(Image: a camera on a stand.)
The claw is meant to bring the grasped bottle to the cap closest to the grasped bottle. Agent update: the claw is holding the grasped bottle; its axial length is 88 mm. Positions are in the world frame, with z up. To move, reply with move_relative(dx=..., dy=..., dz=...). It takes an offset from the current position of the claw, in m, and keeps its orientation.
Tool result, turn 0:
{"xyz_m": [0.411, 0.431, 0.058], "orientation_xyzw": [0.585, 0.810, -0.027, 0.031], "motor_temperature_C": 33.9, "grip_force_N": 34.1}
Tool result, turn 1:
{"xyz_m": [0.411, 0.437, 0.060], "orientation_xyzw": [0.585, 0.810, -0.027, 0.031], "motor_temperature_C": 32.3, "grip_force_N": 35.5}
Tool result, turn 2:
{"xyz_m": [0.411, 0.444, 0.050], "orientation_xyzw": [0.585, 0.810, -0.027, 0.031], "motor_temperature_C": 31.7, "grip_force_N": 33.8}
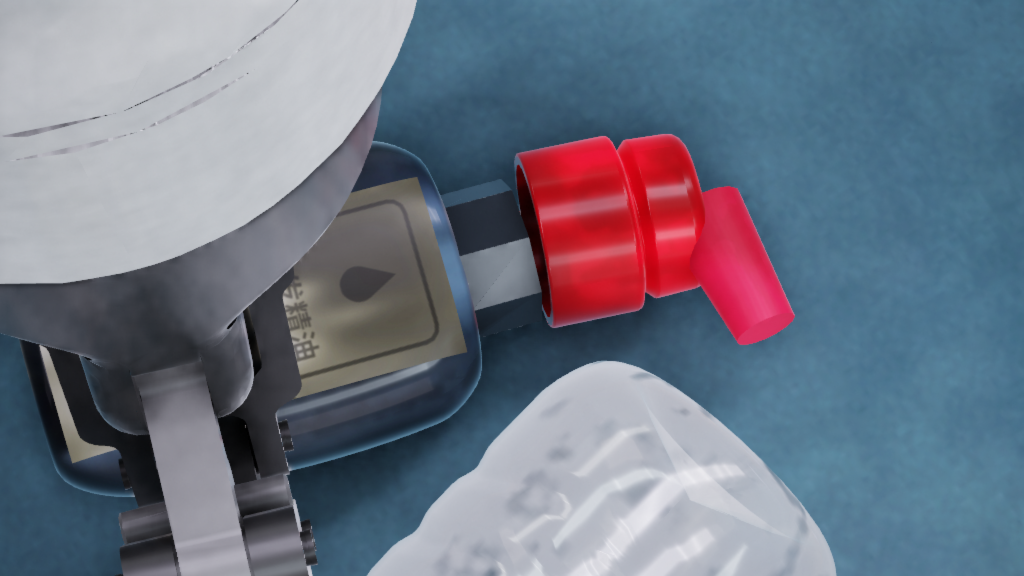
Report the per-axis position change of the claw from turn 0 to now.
[0.000, 0.013, -0.008]
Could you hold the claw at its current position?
move_relative(dx=0.000, dy=0.000, dz=0.000)
